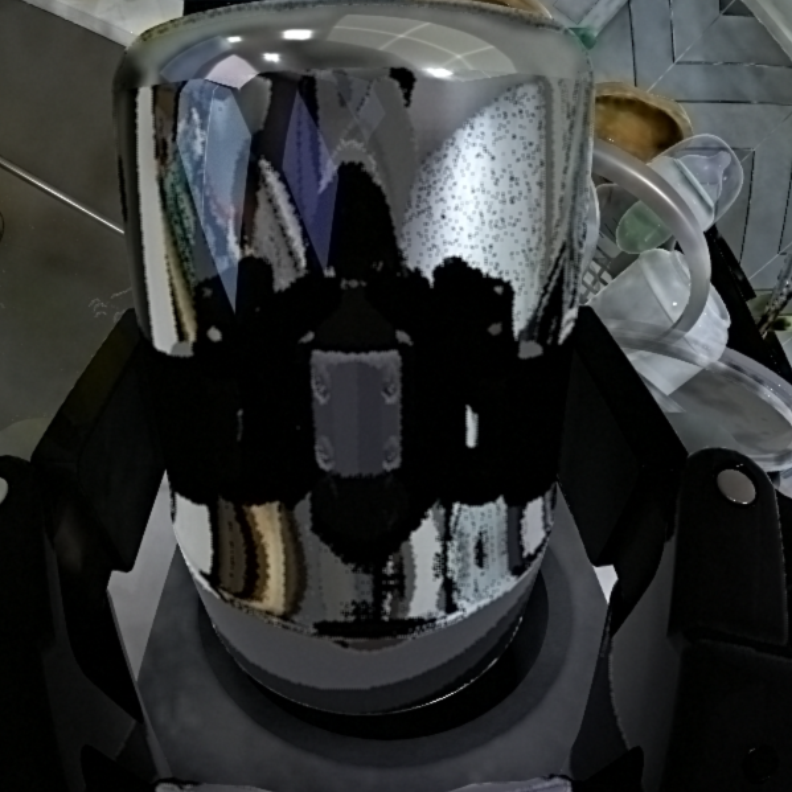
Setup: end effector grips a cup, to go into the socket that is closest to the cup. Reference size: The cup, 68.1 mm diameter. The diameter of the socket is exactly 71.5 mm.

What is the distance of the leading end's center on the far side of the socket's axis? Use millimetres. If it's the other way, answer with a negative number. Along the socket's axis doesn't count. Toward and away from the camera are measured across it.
0.8

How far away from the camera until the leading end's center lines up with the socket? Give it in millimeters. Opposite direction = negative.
-0.8

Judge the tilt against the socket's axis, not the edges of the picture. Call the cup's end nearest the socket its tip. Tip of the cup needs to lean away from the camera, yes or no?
No

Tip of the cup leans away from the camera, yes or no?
Yes

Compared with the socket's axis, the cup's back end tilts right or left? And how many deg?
Left, 1°
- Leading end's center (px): (366, 565)
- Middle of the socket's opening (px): (385, 588)
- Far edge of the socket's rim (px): (385, 481)
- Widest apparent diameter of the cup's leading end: 322 px
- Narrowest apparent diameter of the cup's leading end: 256 px
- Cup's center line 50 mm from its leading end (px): (359, 359)
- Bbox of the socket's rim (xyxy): [221, 481, 548, 740]
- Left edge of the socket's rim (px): (224, 579)
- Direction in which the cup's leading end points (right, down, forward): [0.00, 0.84, 0.54]
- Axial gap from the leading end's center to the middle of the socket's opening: 6.9 mm
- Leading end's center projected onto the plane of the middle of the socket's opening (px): (366, 584)
